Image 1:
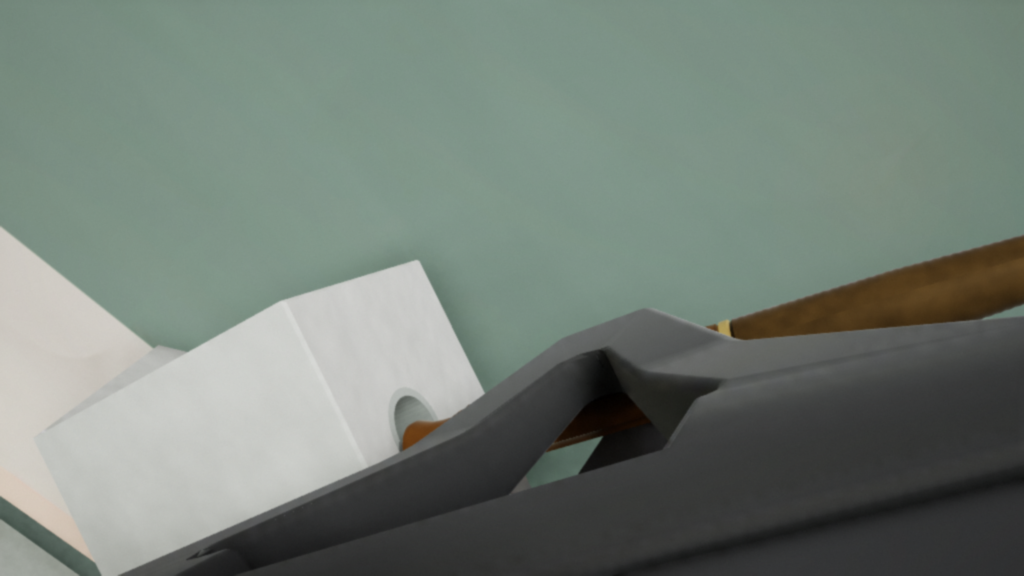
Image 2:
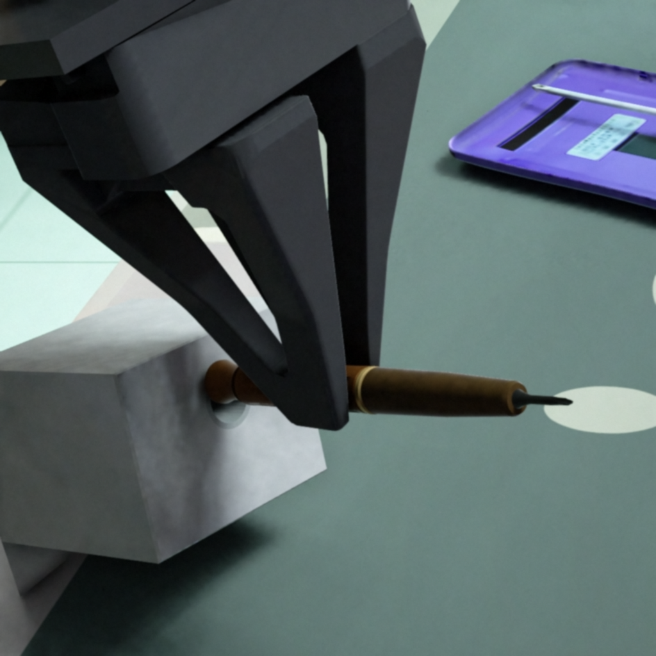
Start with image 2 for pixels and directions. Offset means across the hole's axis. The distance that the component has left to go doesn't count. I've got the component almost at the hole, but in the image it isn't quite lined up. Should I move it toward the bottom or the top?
bottom

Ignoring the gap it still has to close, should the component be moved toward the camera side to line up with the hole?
No

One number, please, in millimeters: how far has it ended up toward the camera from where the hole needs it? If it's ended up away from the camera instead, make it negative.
+4 mm

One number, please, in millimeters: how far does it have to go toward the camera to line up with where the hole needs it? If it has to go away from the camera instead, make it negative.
-4 mm

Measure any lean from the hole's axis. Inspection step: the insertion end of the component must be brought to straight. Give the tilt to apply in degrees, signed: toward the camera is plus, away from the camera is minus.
5°

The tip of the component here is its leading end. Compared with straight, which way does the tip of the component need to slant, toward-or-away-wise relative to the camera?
Toward the camera

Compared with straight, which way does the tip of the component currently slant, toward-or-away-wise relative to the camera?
Away from the camera
